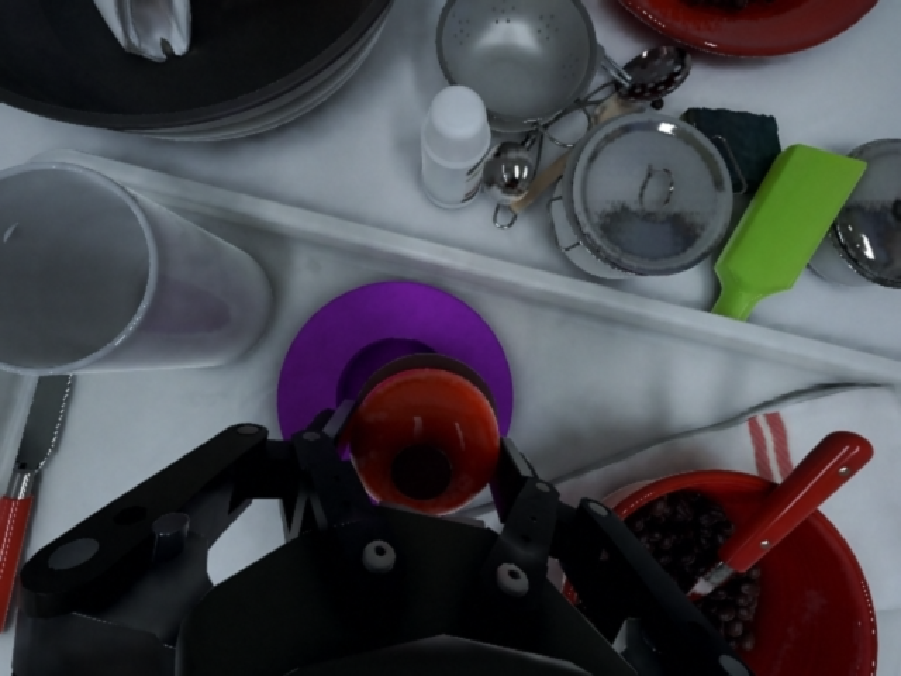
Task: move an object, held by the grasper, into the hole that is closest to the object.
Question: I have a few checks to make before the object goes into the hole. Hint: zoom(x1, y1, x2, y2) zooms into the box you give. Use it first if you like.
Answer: zoom(270, 270, 590, 590)
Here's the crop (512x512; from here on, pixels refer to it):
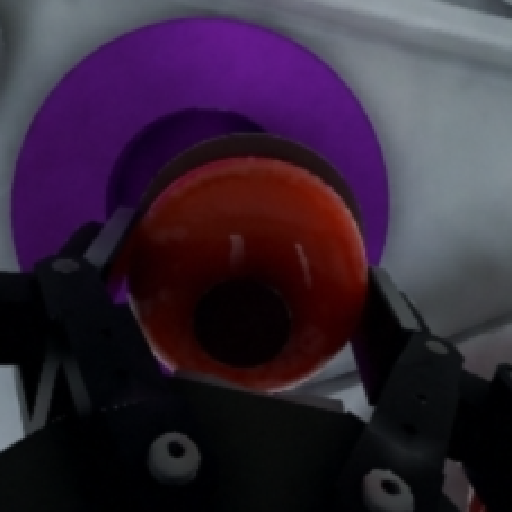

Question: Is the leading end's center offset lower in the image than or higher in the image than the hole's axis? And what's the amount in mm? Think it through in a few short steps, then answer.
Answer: Leading end at (250, 243), hole at (202, 203)
Gap along the axis ≈ 38.2 mm
Pushed straight in, it lands at (252, 223)
Its miss has a component of 20.1 px toward the bottom of the picture
Scale that way ≈ 2.66 px/mm
Offset = 20.1 / 2.66 = 7.6 mm
Answer: 7.6 mm lower

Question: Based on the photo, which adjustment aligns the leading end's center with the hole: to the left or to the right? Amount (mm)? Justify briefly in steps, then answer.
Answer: Leading end at (250, 243), hole at (202, 203)
Gap along the axis ≈ 38.2 mm
Pushed straight in, it lands at (252, 223)
Its miss has a component of 49.8 px to the right
Scale that way ≈ 2.65 px/mm
Offset = 49.8 / 2.65 = 18.8 mm
Answer: 18.8 mm left

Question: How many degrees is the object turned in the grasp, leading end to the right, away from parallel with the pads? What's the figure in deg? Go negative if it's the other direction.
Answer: 1

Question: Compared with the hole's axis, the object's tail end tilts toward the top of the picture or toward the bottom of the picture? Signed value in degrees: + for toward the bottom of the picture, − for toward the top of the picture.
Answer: 16

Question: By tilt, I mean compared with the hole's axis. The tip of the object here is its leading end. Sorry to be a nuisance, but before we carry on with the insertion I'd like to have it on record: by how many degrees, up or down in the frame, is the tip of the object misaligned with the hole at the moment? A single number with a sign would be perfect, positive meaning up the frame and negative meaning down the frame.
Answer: +16°

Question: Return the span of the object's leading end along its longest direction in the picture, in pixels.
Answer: 228

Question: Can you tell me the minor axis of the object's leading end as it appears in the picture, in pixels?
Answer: 212

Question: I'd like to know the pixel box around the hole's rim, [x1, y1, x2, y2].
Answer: [105, 107, 296, 301]

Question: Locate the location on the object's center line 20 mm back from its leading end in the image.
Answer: (247, 277)

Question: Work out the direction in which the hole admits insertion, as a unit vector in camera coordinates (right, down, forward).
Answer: [-0.05, 0.05, 1.00]

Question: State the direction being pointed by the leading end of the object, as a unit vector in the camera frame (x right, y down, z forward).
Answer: [-0.03, -0.23, 0.97]
